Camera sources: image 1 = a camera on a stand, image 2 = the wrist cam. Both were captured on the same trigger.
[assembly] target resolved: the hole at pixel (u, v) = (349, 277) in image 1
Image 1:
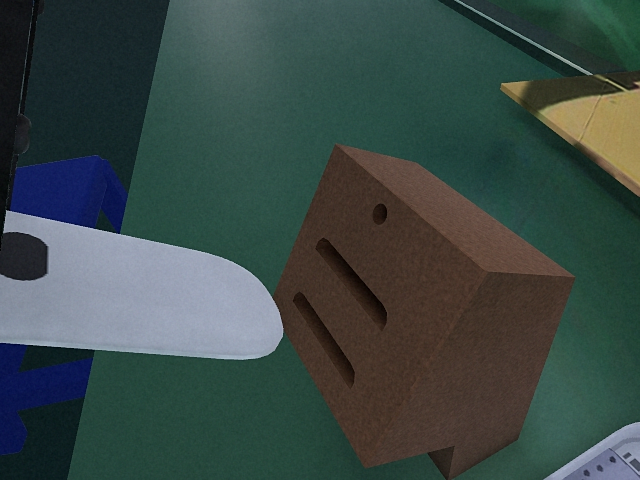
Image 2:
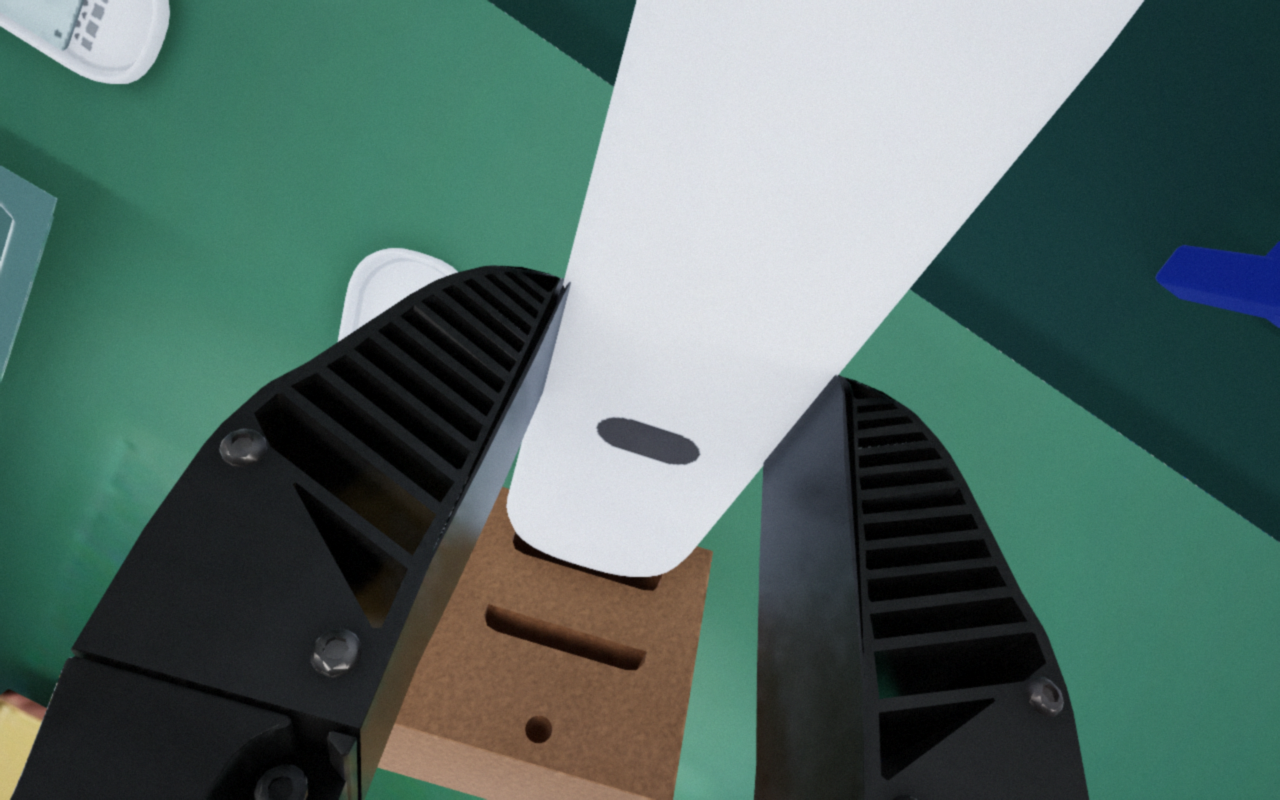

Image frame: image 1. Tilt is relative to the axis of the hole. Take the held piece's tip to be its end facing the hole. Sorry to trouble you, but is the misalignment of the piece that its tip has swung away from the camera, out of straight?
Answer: Yes

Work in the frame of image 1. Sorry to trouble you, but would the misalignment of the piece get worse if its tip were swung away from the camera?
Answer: Yes

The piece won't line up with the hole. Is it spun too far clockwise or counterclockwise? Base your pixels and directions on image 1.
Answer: It's spun 2° too far counterclockwise.

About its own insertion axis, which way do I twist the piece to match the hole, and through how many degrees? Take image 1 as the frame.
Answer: Clockwise, through 2 degrees.

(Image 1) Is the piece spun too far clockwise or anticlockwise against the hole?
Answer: anticlockwise

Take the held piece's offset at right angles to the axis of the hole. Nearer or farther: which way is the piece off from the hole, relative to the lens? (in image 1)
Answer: Farther

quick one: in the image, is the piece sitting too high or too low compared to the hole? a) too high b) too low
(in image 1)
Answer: b

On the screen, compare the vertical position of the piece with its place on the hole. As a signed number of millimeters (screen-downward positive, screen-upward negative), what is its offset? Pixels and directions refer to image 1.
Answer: +8.2 mm

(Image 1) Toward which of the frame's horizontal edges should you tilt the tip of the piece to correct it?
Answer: Toward the top edge
